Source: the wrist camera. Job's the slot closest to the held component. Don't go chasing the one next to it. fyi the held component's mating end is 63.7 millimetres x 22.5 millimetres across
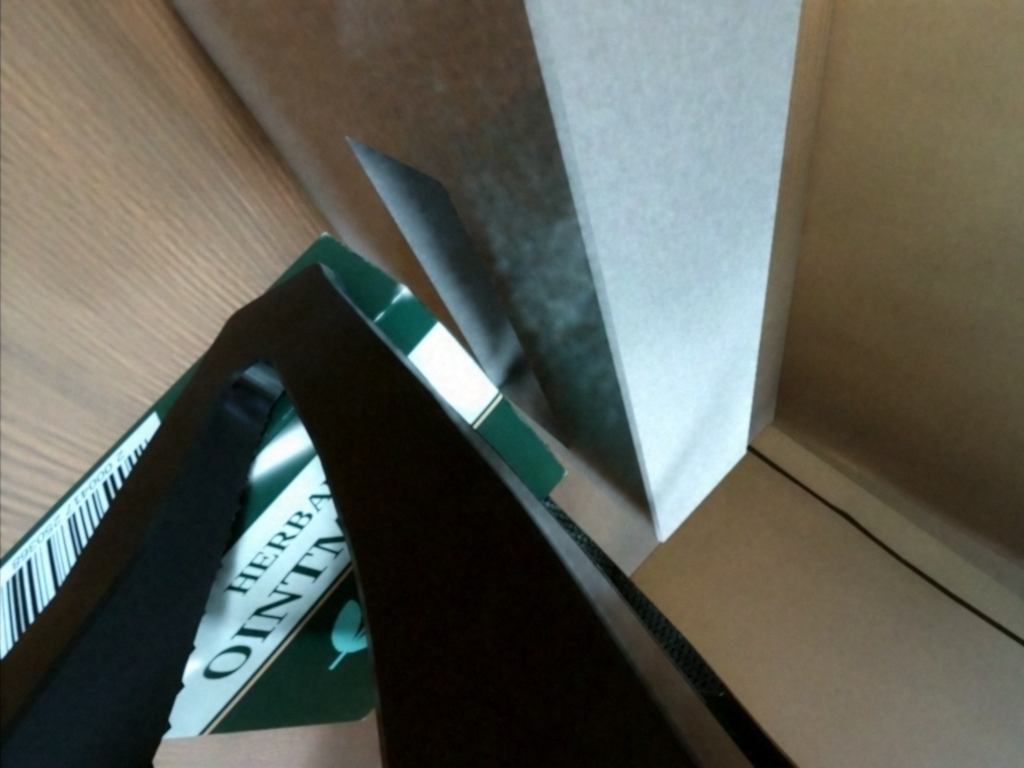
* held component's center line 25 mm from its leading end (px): (377, 484)
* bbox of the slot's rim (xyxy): [342, 133, 571, 452]
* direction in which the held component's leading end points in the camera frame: [0.65, -0.75, 0.13]
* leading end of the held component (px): (474, 373)
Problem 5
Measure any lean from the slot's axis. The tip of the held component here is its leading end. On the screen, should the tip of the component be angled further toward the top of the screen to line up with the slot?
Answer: No
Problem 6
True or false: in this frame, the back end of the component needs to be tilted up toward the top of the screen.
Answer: True
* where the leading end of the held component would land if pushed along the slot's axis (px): (504, 346)
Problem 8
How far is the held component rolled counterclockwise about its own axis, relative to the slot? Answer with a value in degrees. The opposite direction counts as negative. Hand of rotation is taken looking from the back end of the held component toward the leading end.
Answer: 0
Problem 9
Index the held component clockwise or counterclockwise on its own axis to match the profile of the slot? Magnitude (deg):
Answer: 0°
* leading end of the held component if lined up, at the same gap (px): (450, 350)
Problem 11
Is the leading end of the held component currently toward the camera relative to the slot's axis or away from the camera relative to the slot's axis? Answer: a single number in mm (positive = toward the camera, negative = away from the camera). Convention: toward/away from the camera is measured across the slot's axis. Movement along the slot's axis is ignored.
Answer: 3.0
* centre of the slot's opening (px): (479, 324)
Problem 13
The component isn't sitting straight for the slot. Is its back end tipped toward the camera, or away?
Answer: Away
